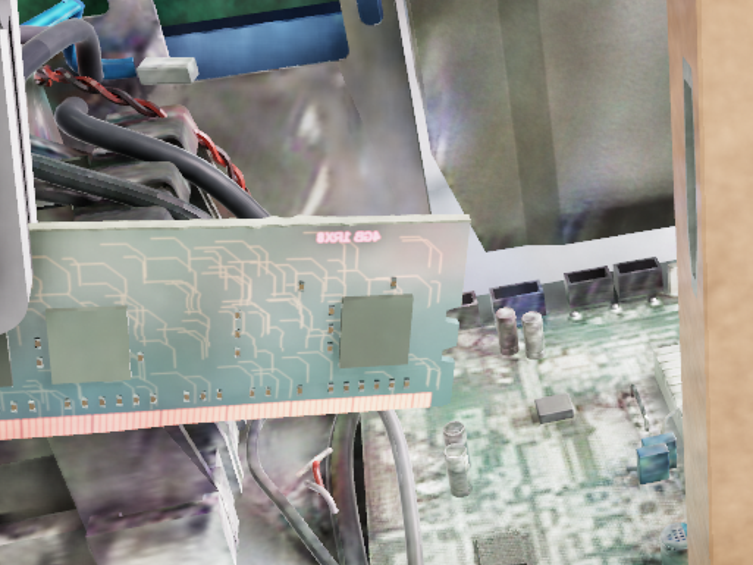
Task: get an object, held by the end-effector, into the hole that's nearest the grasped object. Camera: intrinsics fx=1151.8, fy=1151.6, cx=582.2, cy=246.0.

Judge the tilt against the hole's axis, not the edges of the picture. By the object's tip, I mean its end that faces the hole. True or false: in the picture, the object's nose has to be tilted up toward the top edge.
True
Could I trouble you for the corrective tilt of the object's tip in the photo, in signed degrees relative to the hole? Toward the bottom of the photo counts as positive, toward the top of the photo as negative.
-8°
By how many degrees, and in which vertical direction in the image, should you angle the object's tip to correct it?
8° up
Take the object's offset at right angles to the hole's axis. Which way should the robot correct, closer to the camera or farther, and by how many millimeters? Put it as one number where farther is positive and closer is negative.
+2.5 mm
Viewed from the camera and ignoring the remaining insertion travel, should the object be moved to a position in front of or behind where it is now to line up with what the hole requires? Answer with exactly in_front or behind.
behind
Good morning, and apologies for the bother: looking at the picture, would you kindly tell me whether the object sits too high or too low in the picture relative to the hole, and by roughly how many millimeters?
Too low, by 12.4 mm
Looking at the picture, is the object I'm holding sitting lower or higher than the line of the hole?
lower
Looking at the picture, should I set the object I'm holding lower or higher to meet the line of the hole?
higher
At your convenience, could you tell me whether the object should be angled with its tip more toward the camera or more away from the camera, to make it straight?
Toward
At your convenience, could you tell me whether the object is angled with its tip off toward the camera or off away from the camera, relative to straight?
Away
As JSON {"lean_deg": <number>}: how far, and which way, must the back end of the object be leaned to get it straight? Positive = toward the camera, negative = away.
{"lean_deg": -12}
